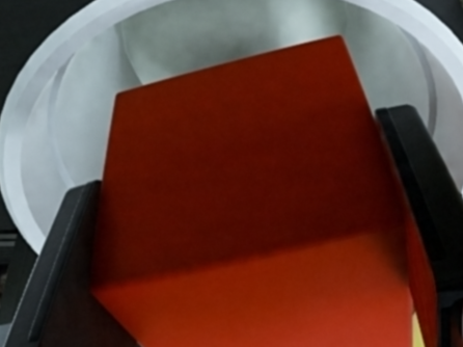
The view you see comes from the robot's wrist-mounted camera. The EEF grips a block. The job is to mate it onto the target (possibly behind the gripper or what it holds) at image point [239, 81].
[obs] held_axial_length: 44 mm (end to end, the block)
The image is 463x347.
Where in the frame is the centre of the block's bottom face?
(254, 144)
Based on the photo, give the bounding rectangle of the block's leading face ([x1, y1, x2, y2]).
[114, 31, 367, 228]
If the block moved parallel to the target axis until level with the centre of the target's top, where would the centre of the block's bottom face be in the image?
(245, 67)
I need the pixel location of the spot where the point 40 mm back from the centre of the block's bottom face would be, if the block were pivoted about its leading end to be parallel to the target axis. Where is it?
(272, 311)
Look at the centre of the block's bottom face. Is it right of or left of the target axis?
Right
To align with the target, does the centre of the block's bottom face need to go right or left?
Left
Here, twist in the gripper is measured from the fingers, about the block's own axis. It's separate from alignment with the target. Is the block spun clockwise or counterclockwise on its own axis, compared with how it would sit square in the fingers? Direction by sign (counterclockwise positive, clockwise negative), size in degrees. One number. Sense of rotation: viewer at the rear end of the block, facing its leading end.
-1
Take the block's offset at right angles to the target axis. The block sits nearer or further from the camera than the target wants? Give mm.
Nearer, 4.2 mm.
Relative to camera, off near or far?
Near
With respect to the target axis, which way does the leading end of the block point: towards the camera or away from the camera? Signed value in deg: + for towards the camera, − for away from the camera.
1
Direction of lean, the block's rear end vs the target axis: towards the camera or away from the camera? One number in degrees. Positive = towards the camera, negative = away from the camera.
-1
